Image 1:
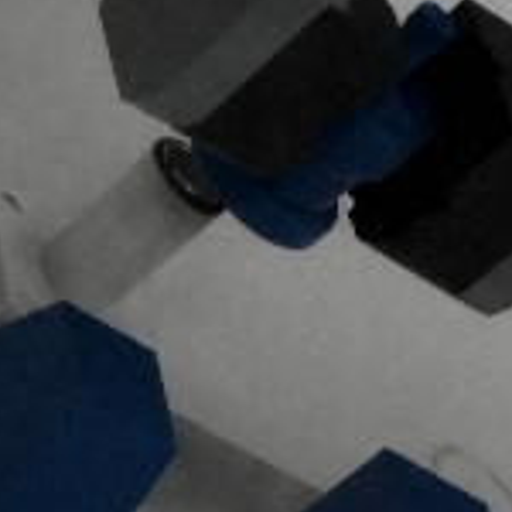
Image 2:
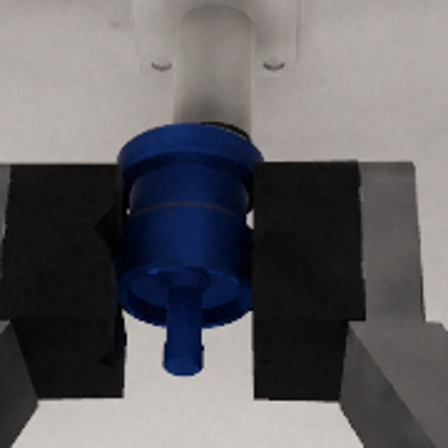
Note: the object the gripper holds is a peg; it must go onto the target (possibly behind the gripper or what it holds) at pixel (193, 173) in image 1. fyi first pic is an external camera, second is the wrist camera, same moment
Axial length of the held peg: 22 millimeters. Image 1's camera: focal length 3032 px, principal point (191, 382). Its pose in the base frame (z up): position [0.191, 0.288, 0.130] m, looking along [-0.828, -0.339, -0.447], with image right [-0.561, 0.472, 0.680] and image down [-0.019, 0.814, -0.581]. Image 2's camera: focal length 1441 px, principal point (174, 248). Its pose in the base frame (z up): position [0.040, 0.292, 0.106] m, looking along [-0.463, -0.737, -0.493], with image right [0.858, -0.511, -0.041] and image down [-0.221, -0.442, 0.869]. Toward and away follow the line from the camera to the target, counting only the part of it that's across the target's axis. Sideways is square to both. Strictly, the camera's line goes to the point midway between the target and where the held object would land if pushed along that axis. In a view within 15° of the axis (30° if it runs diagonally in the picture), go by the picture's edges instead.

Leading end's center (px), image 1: (250, 184)
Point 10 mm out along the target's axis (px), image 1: (274, 100)
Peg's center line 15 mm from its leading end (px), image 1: (376, 72)
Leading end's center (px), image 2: (190, 162)
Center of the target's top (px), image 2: (211, 149)
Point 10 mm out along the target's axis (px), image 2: (209, 235)
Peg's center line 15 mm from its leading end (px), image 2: (186, 298)
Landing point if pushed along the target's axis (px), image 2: (192, 127)
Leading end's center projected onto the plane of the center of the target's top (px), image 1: (216, 214)
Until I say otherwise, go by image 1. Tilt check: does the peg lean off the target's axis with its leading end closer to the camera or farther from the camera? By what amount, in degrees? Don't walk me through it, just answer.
1° farther
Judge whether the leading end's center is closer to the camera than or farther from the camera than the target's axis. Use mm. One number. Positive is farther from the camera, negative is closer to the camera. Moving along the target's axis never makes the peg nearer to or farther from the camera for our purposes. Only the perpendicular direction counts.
-2.1
